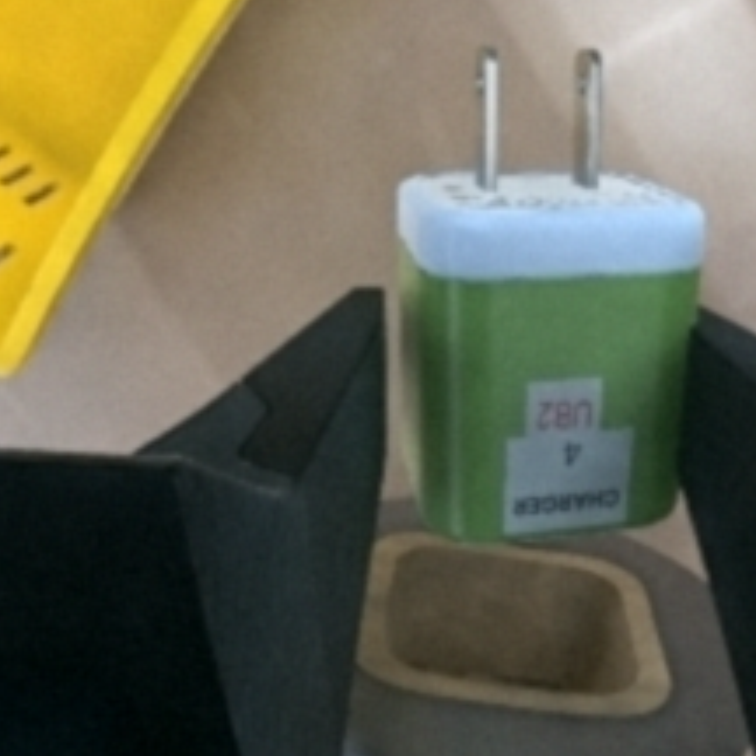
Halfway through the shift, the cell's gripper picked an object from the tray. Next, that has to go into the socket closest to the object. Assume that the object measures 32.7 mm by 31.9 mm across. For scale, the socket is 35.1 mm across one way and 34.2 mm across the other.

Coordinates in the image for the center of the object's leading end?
(533, 485)

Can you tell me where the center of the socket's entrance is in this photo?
(510, 614)

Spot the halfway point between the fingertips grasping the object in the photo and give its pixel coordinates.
(547, 345)

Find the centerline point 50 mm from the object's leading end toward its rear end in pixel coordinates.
(545, 99)

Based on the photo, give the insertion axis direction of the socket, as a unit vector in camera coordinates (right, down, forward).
[-0.16, 0.96, 0.23]

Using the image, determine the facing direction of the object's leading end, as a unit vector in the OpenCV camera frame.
[0.00, 0.96, 0.28]

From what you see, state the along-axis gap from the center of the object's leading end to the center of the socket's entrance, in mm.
20.6 mm

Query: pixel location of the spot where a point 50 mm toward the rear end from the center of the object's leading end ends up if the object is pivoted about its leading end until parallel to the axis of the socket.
(607, 105)

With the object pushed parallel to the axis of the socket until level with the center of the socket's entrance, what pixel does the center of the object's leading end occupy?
(505, 614)

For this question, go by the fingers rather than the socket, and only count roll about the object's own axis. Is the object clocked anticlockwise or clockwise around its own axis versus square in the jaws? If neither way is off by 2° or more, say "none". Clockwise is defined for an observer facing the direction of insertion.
Anticlockwise

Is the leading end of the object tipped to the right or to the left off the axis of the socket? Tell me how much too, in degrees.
Right, 8°

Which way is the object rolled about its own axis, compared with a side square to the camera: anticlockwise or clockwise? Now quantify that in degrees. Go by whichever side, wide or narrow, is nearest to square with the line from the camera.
Anticlockwise, 16°

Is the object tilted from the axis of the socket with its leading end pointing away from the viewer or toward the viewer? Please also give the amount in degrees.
Away, 4°

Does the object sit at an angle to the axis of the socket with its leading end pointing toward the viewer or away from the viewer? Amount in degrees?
Away, 4°

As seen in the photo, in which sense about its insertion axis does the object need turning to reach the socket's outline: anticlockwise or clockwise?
clockwise

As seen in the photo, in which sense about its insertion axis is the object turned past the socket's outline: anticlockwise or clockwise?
anticlockwise
